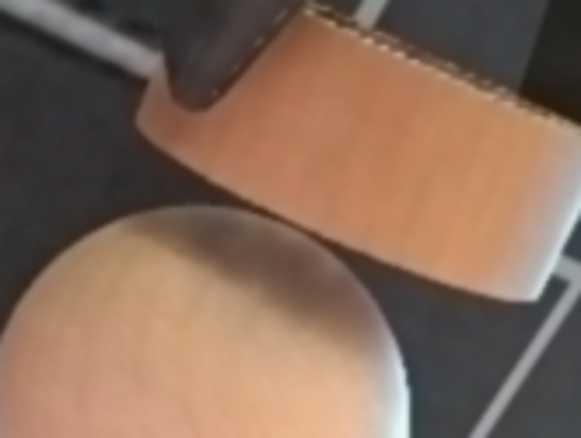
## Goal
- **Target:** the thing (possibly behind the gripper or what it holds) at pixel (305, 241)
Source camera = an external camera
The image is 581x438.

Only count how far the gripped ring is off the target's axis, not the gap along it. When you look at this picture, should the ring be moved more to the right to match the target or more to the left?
left
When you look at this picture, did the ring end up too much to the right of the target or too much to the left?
right
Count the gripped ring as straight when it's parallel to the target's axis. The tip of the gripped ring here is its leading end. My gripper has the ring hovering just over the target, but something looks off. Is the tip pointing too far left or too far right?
Too far right.
